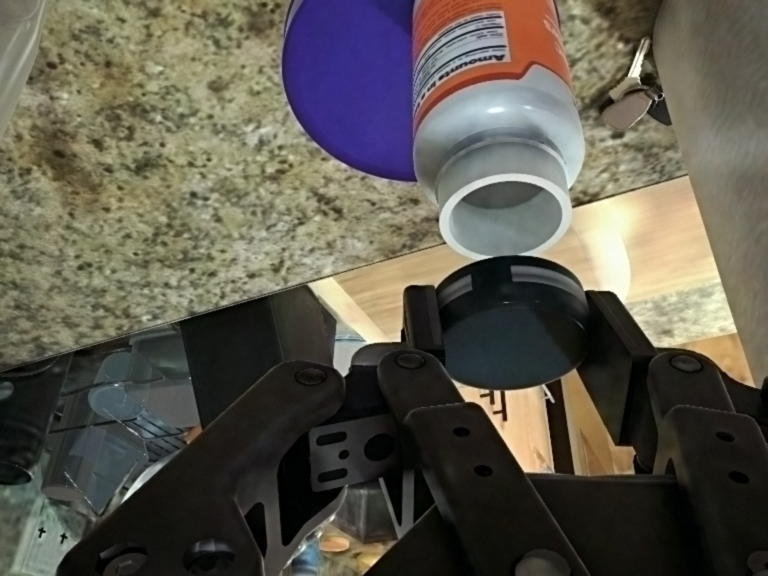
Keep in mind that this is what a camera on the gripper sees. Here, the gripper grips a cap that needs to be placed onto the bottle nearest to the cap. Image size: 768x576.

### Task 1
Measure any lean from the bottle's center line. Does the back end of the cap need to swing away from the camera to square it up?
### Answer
Yes
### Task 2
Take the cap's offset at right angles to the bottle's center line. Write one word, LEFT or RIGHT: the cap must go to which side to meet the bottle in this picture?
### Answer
RIGHT
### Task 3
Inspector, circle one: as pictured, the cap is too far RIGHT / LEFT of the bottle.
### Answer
Left
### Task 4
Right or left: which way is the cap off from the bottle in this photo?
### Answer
It's off to the left.
